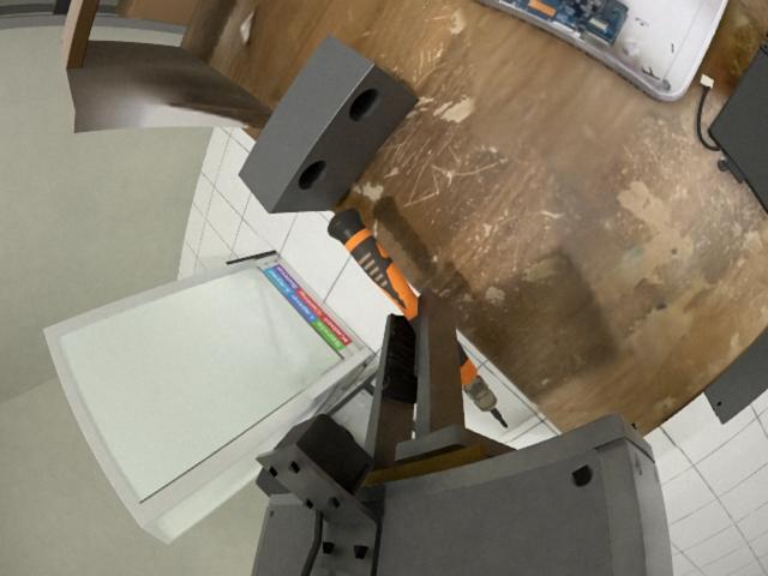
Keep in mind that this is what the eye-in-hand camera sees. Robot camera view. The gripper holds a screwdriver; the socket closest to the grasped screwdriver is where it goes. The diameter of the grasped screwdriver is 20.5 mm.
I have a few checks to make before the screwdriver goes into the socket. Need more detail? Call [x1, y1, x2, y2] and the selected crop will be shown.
[230, 110, 440, 320]
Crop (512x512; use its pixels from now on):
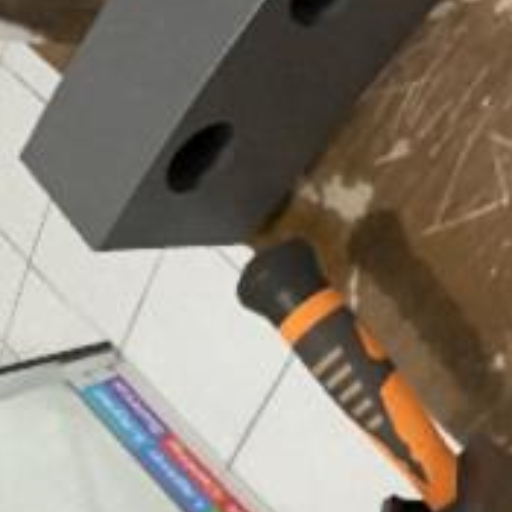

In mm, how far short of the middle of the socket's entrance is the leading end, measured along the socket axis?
30.2 mm

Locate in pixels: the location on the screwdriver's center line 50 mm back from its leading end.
(403, 431)

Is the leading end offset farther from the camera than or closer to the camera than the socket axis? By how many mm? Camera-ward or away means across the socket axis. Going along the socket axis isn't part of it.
Closer, 3.8 mm

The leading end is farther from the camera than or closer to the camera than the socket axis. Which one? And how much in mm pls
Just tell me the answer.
Closer, 3.8 mm

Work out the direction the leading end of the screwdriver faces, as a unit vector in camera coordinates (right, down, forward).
[-0.62, -0.78, 0.01]

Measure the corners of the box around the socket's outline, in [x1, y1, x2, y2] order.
[165, 122, 239, 193]

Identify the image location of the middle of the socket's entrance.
(203, 158)

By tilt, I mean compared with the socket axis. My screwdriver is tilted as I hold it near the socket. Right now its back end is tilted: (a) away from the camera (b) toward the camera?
a

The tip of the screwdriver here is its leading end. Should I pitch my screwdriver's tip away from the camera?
Yes.

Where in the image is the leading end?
(260, 253)

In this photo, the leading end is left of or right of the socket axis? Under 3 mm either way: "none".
Left

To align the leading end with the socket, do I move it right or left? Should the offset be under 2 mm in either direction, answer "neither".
Right

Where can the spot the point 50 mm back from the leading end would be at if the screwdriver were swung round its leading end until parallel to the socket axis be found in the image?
(412, 421)
